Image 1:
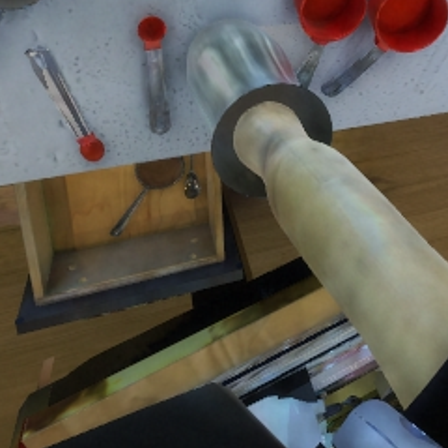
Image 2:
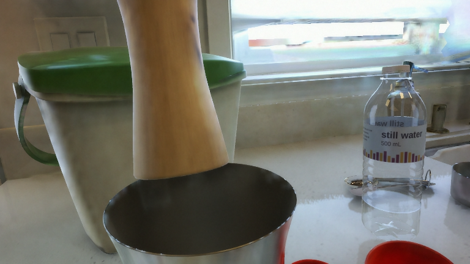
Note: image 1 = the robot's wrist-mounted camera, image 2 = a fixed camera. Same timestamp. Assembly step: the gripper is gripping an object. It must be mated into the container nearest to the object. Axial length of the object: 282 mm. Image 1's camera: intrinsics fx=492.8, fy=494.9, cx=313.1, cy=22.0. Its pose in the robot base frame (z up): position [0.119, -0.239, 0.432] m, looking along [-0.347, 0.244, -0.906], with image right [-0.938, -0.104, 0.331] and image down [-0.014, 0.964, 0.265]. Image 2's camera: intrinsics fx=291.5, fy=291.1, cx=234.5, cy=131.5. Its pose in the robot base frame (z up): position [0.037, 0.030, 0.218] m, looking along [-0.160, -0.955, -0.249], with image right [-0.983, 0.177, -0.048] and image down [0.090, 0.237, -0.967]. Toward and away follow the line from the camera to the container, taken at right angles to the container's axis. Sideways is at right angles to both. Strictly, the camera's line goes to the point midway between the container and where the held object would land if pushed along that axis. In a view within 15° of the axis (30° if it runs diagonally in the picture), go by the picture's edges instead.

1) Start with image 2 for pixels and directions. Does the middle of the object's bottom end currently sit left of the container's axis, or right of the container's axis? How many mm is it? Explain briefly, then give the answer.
Leading end at (183, 170), container at (202, 196)
Gap along the axis ≈ 9.3 mm
Pushed straight in, it lands at (185, 189)
Its miss has a component of 16.8 px left
Scale that way ≈ 2.27 px/mm
Offset = 16.8 / 2.27 = 7.4 mm
Answer: 7.4 mm left
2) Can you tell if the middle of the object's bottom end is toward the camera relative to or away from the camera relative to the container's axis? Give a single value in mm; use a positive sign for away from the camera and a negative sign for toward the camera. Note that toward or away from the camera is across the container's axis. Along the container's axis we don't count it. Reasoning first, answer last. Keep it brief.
Image 2: leading end at (183, 170), container at (202, 196)
Image 1: leading end at (267, 135), container at (274, 141)
Let g be the gap along the axis, d the offset away from image 2's camera, and s the offset to the right in image 2
s ≈ -7.4 mm
In image 2 it looks 12.4 mm out along the axis: 0.9 g + 0.45 d + 0.01 s = 12.4
In image 1 it looks -5.0 mm out along the axis: 0.54 g - 0.73 d + 0.42 s = -5.0
Solving: g = 9.2 mm, d = 9.4 mm
Answer: 9.4
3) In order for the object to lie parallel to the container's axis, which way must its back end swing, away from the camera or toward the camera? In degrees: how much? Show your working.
If it were straight, the object would be seen about 69° from end-on
It's seen about 83° from end-on
Its back end leans 83 - 69 = 14° away from the camera, so its leading end points toward the camera
Answer: 14 degrees toward
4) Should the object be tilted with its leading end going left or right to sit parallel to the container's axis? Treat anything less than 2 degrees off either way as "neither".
Left
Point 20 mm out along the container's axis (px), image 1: (282, 157)
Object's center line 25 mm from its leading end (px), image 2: (175, 116)
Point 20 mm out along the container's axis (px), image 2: (199, 153)
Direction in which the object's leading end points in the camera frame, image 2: [0.15, 0.99, 0.02]
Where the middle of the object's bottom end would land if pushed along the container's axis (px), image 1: (263, 128)
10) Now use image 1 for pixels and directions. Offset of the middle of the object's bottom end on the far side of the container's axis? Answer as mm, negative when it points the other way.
-11.8
